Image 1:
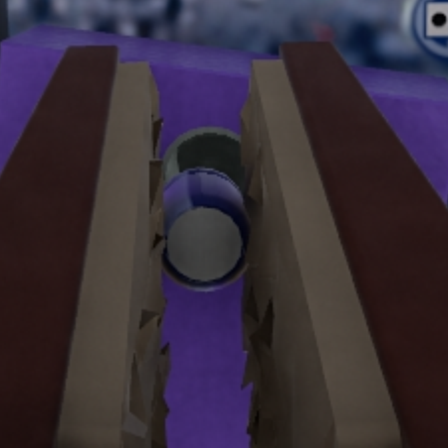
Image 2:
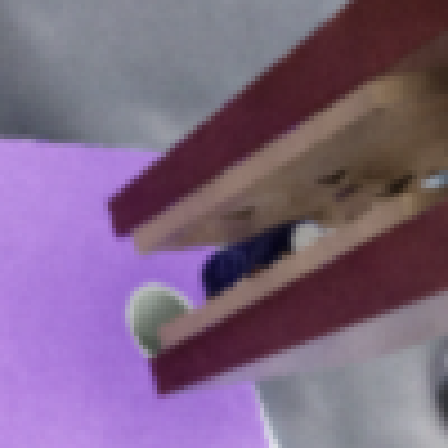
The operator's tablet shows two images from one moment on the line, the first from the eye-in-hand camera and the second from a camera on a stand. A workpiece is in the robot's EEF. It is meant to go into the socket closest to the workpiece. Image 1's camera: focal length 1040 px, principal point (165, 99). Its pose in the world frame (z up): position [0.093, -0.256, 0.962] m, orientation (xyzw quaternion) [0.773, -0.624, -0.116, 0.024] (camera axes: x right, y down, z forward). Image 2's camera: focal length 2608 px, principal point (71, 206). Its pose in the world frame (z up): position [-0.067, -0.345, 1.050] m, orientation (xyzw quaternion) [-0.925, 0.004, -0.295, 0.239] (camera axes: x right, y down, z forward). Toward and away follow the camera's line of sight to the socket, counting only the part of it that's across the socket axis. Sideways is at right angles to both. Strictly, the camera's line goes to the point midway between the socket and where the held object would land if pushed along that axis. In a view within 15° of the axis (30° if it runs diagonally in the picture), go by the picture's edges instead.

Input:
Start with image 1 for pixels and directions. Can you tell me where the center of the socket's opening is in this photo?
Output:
(211, 178)
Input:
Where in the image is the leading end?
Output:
(200, 209)
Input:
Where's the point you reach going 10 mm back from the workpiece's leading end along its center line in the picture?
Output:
(204, 241)
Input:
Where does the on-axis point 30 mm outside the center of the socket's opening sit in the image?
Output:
(151, 325)
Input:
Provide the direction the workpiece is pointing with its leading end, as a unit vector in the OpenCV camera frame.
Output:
[0.01, -0.09, 1.00]
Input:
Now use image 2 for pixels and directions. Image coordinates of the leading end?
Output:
(223, 287)
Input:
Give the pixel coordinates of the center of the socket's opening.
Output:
(166, 327)
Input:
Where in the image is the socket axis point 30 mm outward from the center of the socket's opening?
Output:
(374, 176)
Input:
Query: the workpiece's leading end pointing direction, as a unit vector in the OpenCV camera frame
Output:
[-0.65, 0.32, 0.69]
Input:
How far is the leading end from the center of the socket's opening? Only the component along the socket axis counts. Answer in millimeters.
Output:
8.7 mm
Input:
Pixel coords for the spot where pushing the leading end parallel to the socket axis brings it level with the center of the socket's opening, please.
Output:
(166, 328)
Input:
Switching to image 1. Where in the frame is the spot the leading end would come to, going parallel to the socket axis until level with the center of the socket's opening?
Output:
(213, 178)
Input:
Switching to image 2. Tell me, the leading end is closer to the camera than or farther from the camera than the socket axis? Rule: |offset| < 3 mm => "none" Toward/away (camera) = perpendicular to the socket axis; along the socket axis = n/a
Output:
none
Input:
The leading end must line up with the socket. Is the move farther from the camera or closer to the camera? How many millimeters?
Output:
0.1 mm farther
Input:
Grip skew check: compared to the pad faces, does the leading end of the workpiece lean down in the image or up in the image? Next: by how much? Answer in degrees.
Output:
Can't tell exactly from this view: probably between 13 deg up and 16 deg down. A closer look or another angle would help.
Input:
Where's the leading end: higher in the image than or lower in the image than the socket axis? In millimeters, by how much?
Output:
0.1 mm lower
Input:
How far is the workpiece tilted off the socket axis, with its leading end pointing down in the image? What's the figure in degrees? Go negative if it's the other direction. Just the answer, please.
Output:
-9
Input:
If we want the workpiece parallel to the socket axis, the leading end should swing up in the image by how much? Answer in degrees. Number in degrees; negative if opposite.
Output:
-9
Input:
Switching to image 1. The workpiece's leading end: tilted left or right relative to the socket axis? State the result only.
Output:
Left
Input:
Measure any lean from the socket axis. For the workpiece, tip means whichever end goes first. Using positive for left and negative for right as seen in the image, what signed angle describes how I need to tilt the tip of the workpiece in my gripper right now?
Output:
-5°
